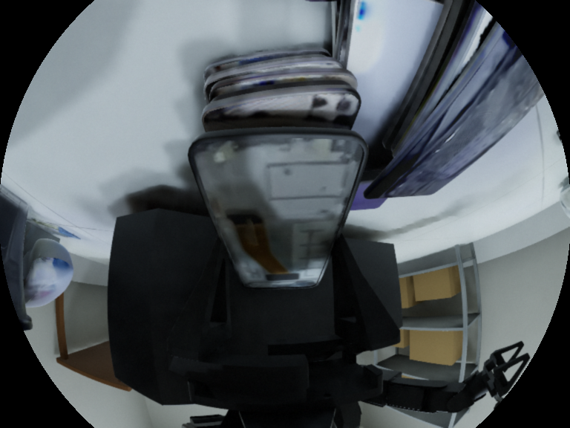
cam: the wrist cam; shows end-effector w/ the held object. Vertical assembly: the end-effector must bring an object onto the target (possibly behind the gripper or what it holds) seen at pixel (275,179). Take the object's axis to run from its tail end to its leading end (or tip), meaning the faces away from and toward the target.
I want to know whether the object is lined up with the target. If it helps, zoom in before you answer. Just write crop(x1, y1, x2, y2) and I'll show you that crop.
crop(130, 20, 450, 340)
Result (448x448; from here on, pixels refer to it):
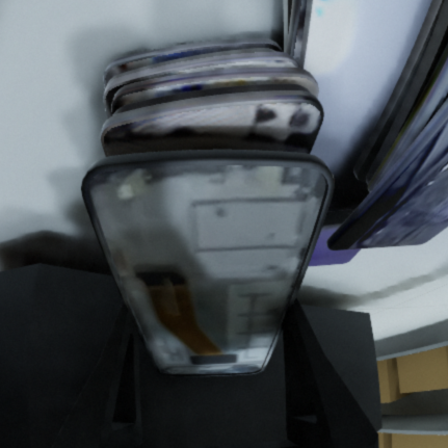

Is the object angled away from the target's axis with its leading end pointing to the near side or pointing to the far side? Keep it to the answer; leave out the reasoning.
Far side

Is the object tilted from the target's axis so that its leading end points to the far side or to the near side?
Far side

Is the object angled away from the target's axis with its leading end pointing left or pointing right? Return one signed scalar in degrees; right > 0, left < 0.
+1

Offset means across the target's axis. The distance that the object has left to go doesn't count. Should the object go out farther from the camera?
No

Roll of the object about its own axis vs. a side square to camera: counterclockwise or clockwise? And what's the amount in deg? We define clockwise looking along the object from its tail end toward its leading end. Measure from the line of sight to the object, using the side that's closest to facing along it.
0 degrees
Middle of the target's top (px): (203, 223)
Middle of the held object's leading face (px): (209, 310)
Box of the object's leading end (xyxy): [79, 154, 335, 369]
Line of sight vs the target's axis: 58 degrees
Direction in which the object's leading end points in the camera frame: [-0.04, -0.76, 0.65]

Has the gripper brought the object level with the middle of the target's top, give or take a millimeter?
No
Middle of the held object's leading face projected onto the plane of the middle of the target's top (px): (206, 243)
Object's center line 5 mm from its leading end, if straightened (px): (210, 320)
